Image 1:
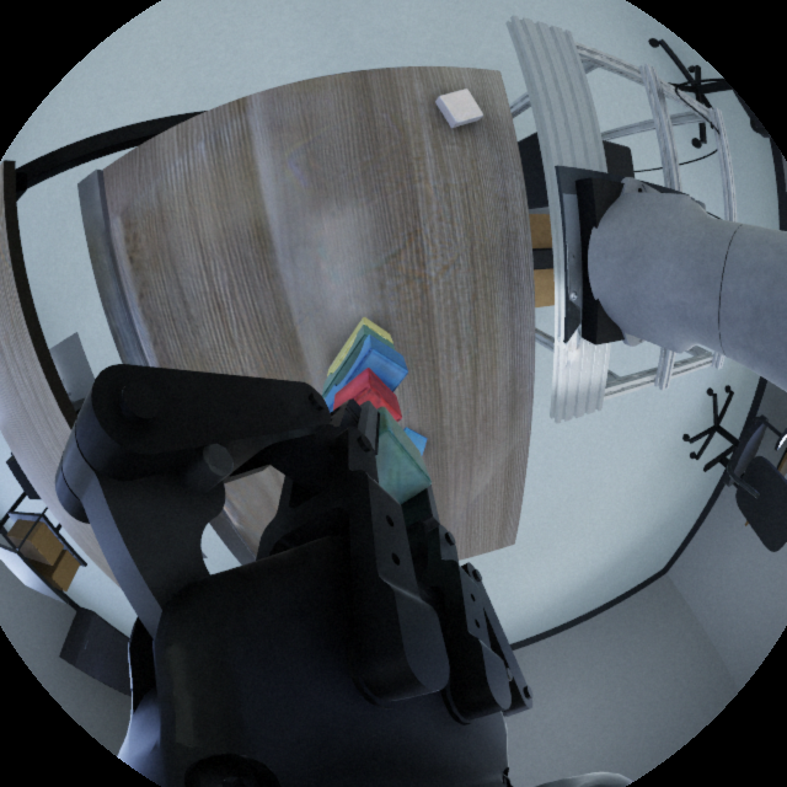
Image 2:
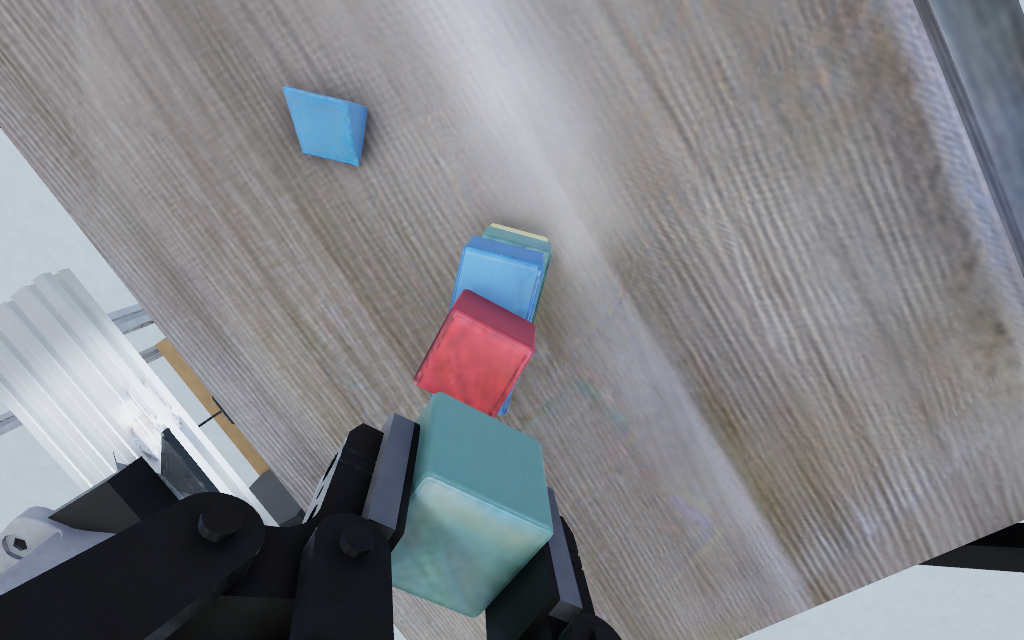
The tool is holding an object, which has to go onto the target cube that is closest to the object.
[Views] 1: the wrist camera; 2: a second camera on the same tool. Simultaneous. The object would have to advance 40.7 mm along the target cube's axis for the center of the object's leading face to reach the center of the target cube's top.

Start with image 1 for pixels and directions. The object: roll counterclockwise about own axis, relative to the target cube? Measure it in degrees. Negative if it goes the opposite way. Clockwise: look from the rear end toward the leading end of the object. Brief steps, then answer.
Across its leading end, its midline runs from (348, 466) to (403, 428)
Matched to the target cube, that would run from (350, 468) to (401, 426)
So it's rolled about 5° clockwise
Answer: -5

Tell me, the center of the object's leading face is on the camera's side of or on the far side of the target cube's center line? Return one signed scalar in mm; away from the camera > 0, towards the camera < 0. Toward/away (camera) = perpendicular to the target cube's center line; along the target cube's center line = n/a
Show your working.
Image 1: leading end at (375, 448), target cube at (367, 418)
Image 2: leading end at (459, 458), target cube at (472, 367)
Let g be the gap along the axis, d the offset away from image 1's camera, and s the offset to the right in image 1
s ≈ 2.2 mm
In image 1 it looks 13.6 mm out along the axis: 0.51 g + 0.86 d - 0.01 s = 13.6
In image 2 it looks 22.0 mm out along the axis: 0.37 g - 0.66 d + 0.65 s = 22.0
Solving: g = 40.7 mm, d = -8.3 mm
Answer: -8.3

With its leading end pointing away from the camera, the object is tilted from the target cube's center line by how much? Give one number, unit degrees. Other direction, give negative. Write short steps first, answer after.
If it were straight, the object would be seen about 36° from end-on
It's seen about 25° from end-on
Its rear end leans 36 - 25 = 11° towards the camera, so its leading end points away from the camera
Answer: 11
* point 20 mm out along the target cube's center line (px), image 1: (369, 438)
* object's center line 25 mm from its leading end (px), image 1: (378, 475)
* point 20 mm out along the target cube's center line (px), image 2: (463, 392)
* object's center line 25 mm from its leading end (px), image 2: (451, 538)
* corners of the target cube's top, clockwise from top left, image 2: (452, 306), (535, 350), (491, 425), (411, 384)
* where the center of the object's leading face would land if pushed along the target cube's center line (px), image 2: (478, 392)
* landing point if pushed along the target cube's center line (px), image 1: (370, 405)

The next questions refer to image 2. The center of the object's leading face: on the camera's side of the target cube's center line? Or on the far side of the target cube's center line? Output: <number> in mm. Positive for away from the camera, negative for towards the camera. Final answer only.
7.6
